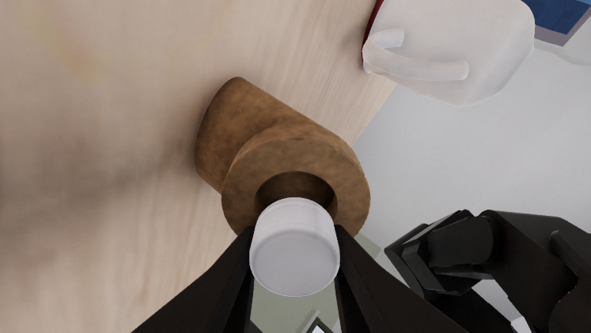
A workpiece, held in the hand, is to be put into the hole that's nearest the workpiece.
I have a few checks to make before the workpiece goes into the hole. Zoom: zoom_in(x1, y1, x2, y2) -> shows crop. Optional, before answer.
zoom_in(190, 130, 360, 300)
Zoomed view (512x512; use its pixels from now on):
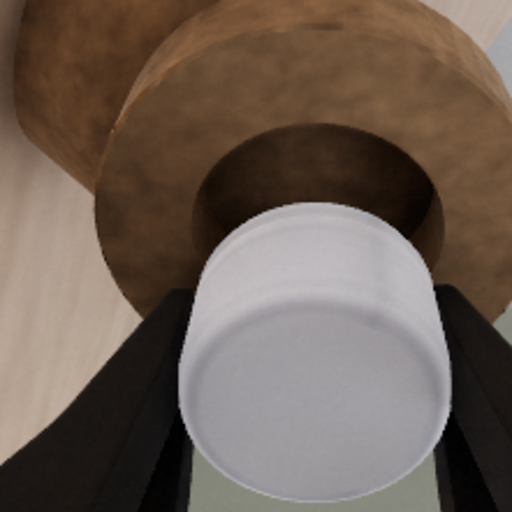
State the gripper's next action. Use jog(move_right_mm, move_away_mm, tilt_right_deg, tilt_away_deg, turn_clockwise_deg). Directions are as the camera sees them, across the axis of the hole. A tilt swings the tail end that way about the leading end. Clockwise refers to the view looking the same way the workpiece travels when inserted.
jog(0.0, -8.9, -1, 6, 0)
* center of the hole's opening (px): [317, 233]
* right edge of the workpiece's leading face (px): [428, 298]
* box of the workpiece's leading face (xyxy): [203, 197, 427, 384]
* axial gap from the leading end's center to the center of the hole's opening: 2 mm
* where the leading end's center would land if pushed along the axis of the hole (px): [316, 284]
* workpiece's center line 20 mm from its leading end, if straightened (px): [312, 412]
